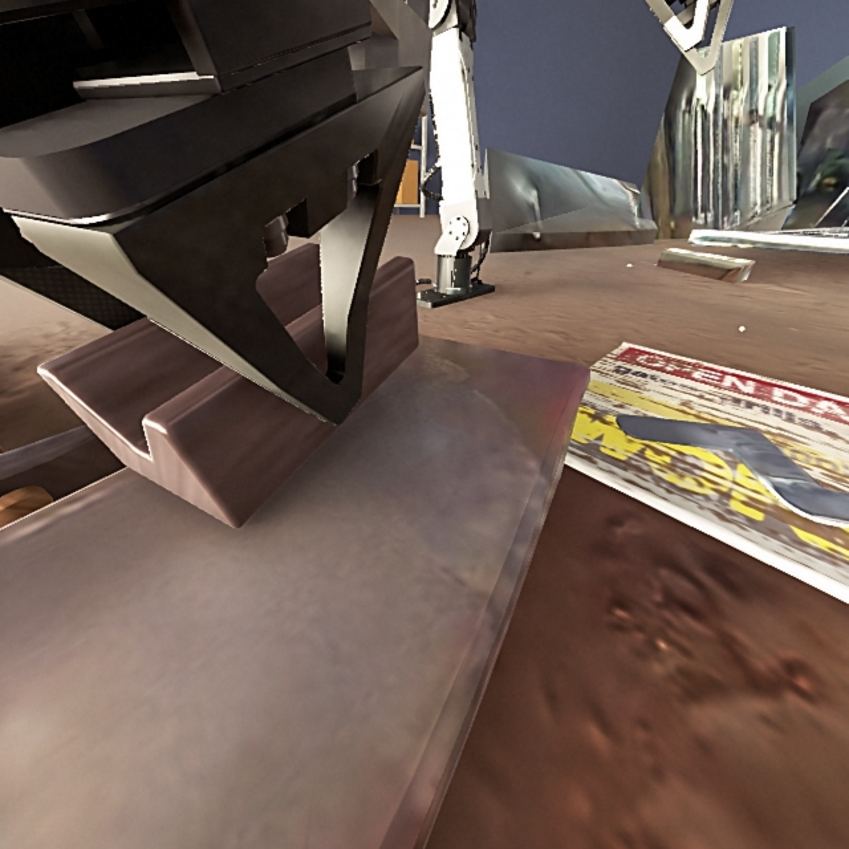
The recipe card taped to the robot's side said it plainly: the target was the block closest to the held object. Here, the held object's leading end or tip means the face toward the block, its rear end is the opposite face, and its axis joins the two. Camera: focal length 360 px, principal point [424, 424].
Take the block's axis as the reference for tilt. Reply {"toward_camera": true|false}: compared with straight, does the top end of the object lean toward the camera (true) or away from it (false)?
{"toward_camera": true}

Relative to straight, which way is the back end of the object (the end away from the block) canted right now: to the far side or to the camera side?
Camera side

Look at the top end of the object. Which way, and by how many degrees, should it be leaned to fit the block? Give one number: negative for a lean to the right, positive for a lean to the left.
-7°

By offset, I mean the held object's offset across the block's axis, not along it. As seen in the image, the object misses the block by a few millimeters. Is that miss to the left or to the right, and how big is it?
To the left, 26.1 mm

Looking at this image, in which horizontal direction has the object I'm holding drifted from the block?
To the left.

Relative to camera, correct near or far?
Near
